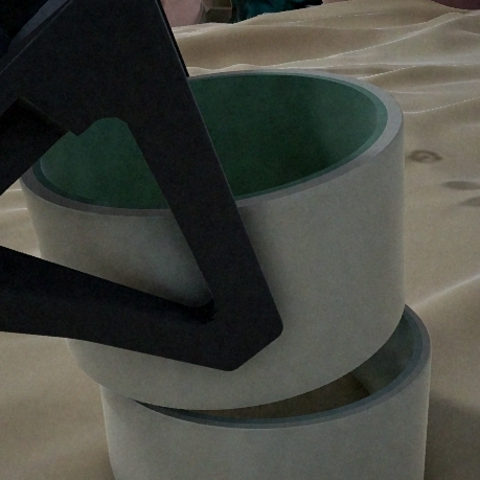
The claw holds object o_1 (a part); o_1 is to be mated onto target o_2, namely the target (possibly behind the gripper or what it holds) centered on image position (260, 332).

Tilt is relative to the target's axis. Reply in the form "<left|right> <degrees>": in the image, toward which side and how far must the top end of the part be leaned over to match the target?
right 4
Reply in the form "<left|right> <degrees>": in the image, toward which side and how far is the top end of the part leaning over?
left 4
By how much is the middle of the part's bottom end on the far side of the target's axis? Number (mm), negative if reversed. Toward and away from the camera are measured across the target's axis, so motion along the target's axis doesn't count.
4.0
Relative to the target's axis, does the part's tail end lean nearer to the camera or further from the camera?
nearer
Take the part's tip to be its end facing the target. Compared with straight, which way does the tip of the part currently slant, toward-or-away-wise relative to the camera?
Away from the camera
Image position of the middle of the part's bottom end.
x=231, y=296
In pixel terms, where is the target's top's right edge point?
x=428, y=326
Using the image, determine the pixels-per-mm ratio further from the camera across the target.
1.9
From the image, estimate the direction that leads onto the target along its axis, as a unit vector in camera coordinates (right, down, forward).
[0.06, 0.92, 0.39]
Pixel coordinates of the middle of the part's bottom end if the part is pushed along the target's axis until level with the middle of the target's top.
x=232, y=326
